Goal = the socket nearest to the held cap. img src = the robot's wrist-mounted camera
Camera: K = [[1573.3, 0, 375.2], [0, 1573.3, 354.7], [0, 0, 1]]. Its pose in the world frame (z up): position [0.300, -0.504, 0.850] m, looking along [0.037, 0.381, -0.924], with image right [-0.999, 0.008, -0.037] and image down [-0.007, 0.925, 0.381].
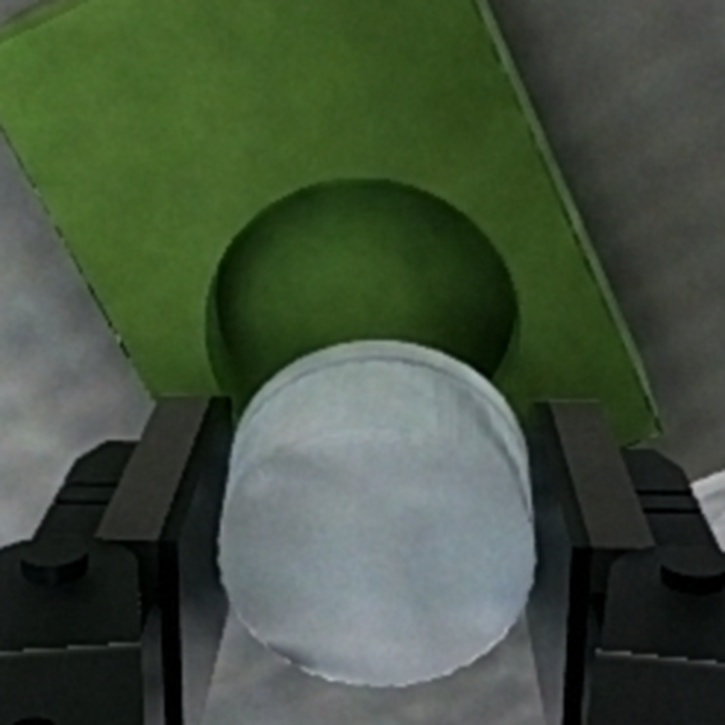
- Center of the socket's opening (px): [361, 333]
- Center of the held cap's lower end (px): [379, 473]
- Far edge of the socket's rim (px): [348, 476]
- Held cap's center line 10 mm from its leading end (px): [376, 529]
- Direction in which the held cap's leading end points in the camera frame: [0.03, -0.48, 0.88]
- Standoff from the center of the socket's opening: 2.10 cm
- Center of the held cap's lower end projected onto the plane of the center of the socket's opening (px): [385, 390]
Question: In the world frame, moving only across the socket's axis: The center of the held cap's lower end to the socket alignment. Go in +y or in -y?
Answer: -y
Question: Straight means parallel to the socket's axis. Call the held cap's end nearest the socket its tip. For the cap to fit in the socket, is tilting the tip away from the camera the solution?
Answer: Yes
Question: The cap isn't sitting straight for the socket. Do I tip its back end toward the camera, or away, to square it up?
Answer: Toward
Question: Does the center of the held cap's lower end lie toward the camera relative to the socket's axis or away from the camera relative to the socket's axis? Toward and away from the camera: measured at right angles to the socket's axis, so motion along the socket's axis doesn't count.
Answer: Away
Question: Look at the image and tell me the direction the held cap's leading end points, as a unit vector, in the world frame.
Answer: [0.00, -0.11, -0.99]
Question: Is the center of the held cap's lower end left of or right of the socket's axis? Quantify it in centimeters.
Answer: Right, 0.33 cm
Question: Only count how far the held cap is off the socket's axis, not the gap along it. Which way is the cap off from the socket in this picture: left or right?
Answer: right
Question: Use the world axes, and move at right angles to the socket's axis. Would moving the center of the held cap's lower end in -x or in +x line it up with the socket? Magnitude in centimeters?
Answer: +x, 0.26 cm
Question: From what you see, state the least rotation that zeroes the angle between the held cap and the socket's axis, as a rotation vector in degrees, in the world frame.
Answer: [6, 0, 0]
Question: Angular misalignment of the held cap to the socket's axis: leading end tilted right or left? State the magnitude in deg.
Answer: Left, 1°
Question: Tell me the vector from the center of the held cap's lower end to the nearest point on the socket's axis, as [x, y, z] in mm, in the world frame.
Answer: [2.6, -7.0, 0.0]
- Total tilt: 6°
